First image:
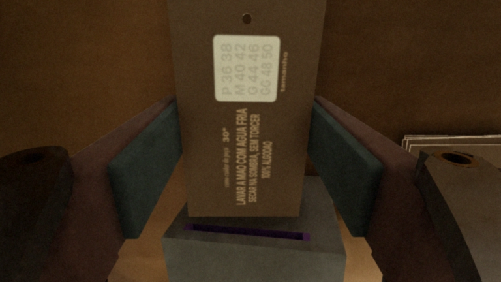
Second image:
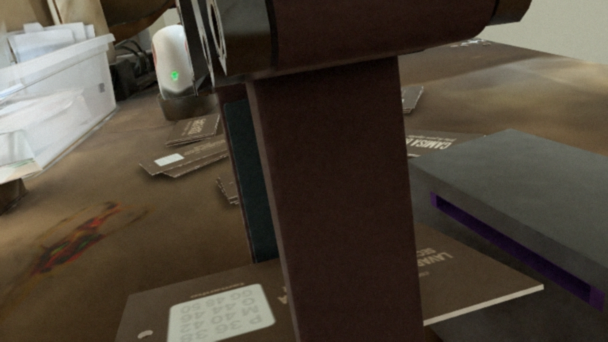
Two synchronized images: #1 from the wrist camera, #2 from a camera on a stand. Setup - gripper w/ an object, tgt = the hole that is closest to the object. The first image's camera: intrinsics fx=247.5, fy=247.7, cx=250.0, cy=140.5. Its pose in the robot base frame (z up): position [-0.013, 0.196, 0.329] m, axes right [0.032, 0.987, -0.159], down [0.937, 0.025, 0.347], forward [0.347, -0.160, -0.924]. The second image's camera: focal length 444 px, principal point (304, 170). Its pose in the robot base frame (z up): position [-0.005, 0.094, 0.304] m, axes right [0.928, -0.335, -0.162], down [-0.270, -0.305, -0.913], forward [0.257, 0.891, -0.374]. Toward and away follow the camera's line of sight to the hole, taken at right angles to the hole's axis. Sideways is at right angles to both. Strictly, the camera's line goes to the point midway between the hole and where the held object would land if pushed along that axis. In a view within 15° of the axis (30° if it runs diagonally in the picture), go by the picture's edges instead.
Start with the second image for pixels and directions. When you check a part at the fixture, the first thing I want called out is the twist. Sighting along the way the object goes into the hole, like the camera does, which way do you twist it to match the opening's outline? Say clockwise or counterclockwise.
clockwise
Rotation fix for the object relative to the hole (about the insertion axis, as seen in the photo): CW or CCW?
CW
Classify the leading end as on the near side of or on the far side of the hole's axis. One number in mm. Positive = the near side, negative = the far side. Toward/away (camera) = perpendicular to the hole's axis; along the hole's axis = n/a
0.1
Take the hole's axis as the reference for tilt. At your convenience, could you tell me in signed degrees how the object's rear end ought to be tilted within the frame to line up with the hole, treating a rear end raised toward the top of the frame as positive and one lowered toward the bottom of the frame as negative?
-5°
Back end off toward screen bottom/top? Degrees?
Toward screen top, 5°
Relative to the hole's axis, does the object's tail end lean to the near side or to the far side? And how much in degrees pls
1 deg to the far side
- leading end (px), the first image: (244, 215)
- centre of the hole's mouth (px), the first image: (244, 231)
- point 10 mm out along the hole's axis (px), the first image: (243, 213)
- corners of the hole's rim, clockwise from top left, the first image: (192, 223), (302, 232), (303, 240), (189, 229)
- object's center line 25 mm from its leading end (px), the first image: (244, 168)
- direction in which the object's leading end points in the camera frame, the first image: [-0.02, 0.91, 0.41]
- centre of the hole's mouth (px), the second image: (497, 238)
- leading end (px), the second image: (469, 248)
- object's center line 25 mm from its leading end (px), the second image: (379, 272)
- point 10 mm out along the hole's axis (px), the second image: (465, 250)
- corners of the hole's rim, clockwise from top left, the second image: (436, 194), (590, 285), (589, 303), (436, 207)
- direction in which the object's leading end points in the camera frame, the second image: [0.96, -0.20, 0.22]
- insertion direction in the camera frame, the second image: [0.93, -0.27, 0.26]
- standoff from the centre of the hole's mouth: 8.9 mm
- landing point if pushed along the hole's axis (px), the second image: (497, 237)
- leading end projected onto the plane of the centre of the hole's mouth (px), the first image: (244, 231)
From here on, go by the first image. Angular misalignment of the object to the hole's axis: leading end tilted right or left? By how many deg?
3 deg left
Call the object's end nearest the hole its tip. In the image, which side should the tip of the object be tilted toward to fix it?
Right
